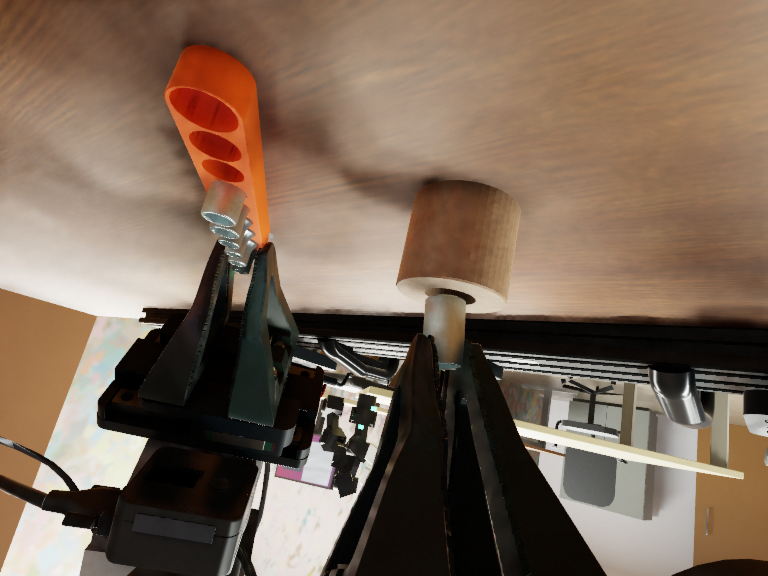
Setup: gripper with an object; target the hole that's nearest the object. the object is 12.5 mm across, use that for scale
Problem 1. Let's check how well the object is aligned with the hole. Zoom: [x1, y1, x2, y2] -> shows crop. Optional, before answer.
[360, 240, 510, 390]
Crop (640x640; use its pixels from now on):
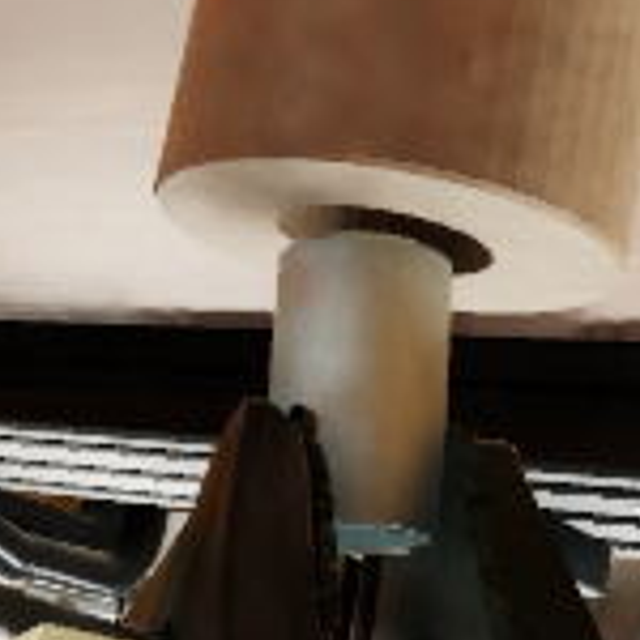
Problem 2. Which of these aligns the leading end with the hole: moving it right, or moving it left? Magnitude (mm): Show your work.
Leading end at (365, 257), hole at (383, 242)
Gap along the axis ≈ 2.0 mm
Pushed straight in, it lands at (370, 231)
Its miss has a component of 15.3 px left
Scale that way ≈ 13.86 px/mm
Offset = 15.3 / 13.86 = 1.1 mm
=> Right, 1.1 mm
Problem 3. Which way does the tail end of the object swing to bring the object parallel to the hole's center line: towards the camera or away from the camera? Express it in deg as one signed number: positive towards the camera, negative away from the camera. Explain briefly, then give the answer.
If it were straight, the object would be seen about 74° from end-on
It's seen about 72° from end-on
Its tail end leans 74 - 72 = 2° towards the camera, so its leading end points away from the camera
=> -2
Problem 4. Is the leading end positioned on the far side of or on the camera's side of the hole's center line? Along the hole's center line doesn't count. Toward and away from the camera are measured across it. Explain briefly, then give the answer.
Leading end at (365, 257), hole at (383, 242)
Gap along the axis ≈ 2.0 mm
Pushed straight in, it lands at (370, 231)
Its miss has a component of 8.1 px towards the camera
Scale that way ≈ 3.84 px/mm
Offset = 8.1 / 3.84 = 2.1 mm
=> Camera's side
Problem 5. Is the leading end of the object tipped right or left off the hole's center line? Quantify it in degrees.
Left, 7°
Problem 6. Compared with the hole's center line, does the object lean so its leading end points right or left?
Left
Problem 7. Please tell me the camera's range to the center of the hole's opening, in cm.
15.0 cm
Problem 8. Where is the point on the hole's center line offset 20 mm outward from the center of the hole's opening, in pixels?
(334, 509)
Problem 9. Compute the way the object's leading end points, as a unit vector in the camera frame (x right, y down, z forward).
[0.10, -0.94, 0.32]
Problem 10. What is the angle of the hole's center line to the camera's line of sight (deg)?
74°
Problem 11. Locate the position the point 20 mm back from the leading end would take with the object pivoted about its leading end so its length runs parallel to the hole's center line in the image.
(314, 529)
